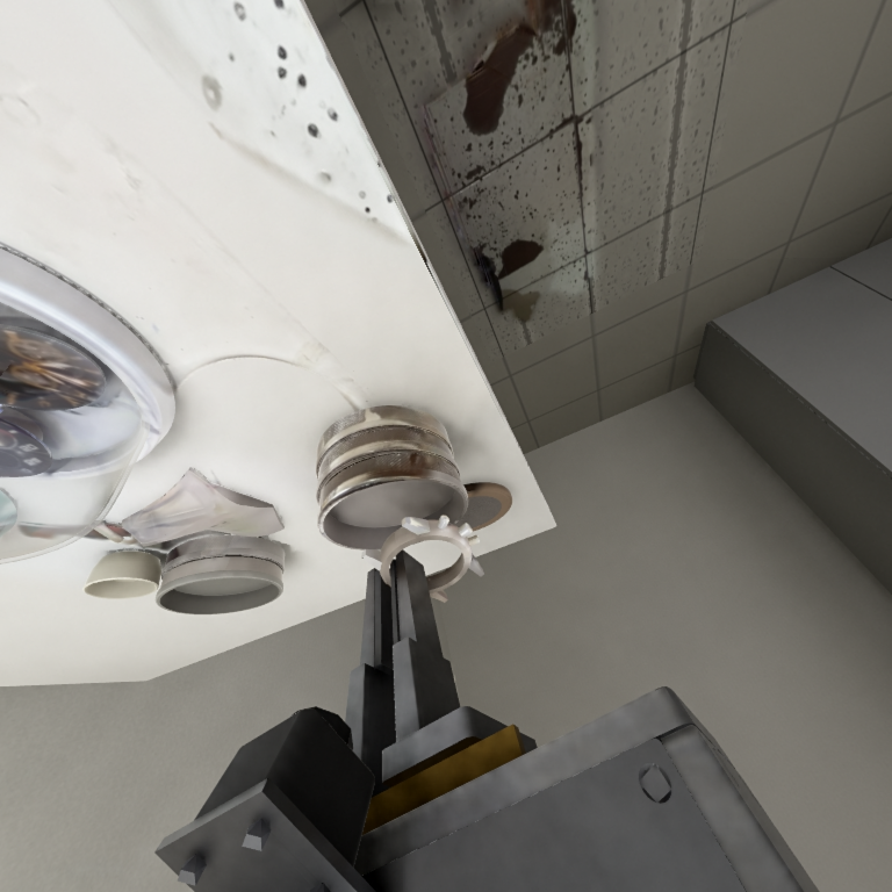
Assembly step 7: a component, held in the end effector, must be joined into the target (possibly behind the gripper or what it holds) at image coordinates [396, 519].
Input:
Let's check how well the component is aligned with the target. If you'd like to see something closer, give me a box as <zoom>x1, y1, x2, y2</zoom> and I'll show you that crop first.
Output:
<zoom>290, 430, 600, 740</zoom>
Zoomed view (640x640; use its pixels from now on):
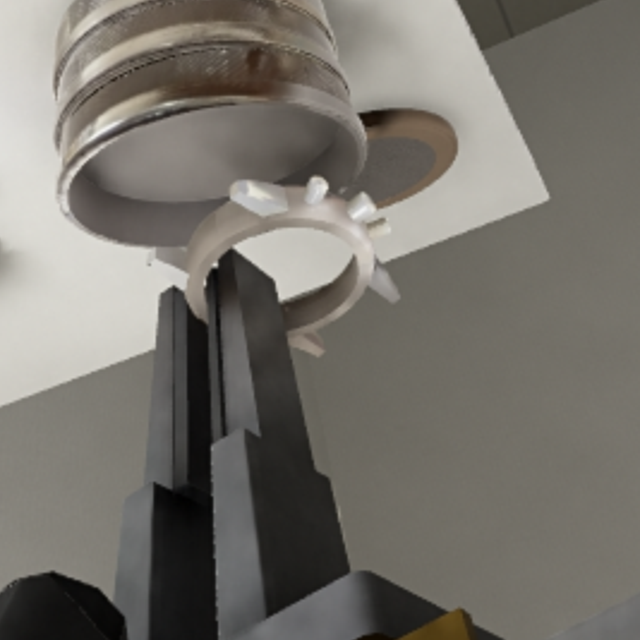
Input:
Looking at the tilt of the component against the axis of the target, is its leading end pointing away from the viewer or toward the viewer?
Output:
away
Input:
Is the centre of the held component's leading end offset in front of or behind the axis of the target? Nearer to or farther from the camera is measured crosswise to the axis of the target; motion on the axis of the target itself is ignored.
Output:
behind
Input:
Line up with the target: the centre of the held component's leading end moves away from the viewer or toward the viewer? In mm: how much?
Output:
toward, 4 mm
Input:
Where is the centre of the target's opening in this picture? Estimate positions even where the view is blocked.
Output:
(219, 184)
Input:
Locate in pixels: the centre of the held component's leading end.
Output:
(277, 249)
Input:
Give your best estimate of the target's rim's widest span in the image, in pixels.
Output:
295 px
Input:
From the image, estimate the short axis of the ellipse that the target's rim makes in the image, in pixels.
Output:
134 px
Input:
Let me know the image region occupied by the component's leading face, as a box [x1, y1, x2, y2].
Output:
[184, 182, 365, 309]
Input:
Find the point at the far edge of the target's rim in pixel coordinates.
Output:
(232, 240)
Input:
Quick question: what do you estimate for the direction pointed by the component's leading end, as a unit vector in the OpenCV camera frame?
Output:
[-0.19, -0.53, 0.83]
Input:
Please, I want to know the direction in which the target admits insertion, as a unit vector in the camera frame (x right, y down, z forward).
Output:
[-0.22, -0.78, 0.59]
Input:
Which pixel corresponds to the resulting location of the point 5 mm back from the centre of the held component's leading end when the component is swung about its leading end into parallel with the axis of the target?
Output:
(281, 272)
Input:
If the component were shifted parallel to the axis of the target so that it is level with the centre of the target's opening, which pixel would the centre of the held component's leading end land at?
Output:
(264, 184)
